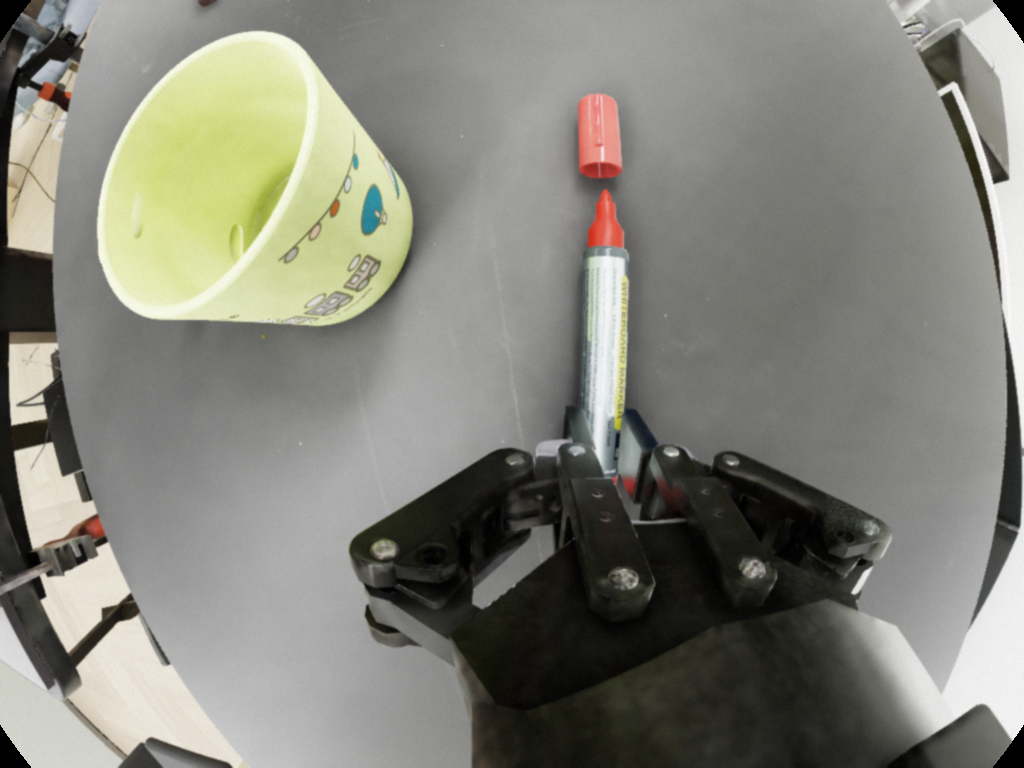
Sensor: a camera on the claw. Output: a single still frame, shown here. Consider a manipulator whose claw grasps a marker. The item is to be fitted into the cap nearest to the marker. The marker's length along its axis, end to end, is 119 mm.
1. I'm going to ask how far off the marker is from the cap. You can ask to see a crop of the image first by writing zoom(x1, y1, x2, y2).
zoom(530, 130, 680, 280)
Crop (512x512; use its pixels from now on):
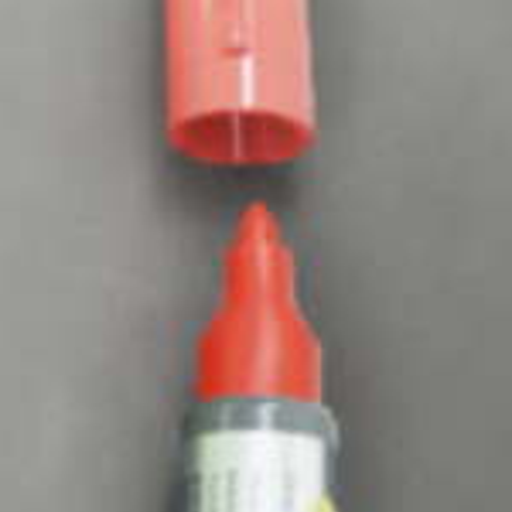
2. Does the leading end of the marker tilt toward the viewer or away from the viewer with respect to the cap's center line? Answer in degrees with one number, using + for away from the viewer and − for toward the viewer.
1
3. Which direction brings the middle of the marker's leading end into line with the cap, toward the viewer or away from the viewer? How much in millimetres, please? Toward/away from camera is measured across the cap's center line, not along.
2.5 mm away
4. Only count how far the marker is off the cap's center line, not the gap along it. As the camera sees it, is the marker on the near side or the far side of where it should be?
the near side
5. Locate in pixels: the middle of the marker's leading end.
(257,203)
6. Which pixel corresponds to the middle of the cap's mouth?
(240,138)
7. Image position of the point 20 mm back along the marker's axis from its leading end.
(258,361)
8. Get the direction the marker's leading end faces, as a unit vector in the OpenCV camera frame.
[0.03, -1.00, -0.07]
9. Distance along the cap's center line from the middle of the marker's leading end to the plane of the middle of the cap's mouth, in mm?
9.7 mm
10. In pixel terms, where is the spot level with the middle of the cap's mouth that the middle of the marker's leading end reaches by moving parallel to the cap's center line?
(255,130)
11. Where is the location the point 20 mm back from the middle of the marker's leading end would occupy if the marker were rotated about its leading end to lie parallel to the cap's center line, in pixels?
(260,362)
